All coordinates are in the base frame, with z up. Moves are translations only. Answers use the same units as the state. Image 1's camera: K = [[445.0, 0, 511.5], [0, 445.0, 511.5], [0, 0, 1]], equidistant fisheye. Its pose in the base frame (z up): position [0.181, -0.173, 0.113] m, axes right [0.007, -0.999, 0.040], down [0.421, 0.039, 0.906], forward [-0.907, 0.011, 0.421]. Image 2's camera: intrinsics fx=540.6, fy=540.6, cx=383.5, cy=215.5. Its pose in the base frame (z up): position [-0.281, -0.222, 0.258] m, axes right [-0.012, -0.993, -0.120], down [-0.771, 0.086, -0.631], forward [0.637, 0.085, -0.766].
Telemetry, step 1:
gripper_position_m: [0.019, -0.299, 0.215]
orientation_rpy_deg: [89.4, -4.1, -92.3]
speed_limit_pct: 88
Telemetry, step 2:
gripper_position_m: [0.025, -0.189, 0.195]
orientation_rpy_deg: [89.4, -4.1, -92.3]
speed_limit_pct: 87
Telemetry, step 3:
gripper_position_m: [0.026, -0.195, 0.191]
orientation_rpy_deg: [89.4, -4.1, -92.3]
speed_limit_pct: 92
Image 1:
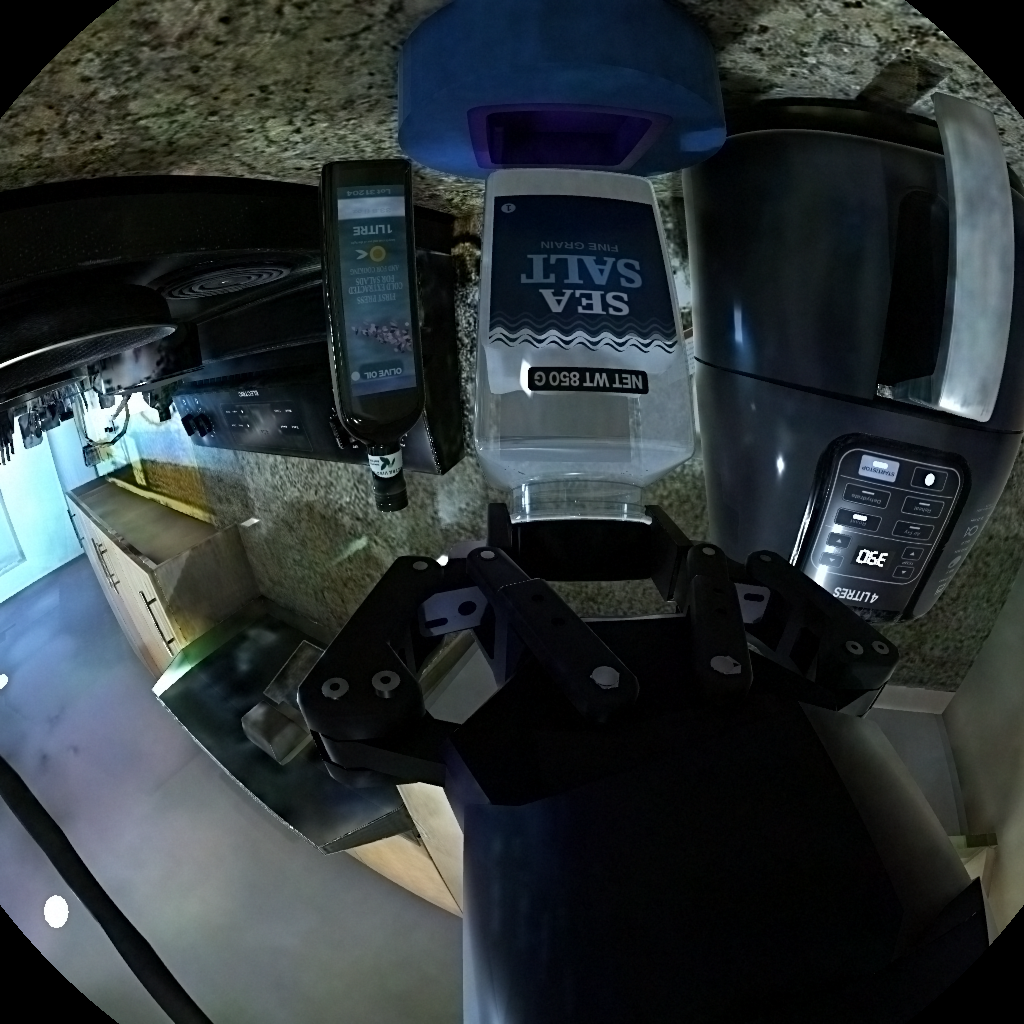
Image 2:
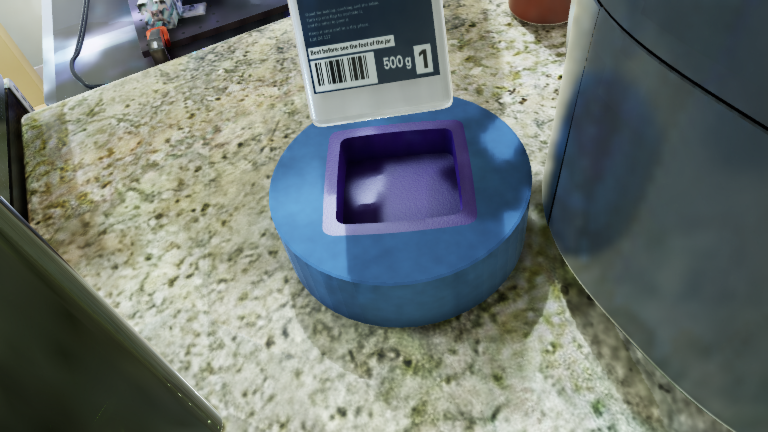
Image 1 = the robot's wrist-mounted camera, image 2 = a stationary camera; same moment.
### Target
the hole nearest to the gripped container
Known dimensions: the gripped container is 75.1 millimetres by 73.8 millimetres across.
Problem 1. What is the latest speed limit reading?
92%

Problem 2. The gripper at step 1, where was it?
[0.019, -0.299, 0.215]

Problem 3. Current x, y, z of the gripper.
[0.026, -0.195, 0.191]
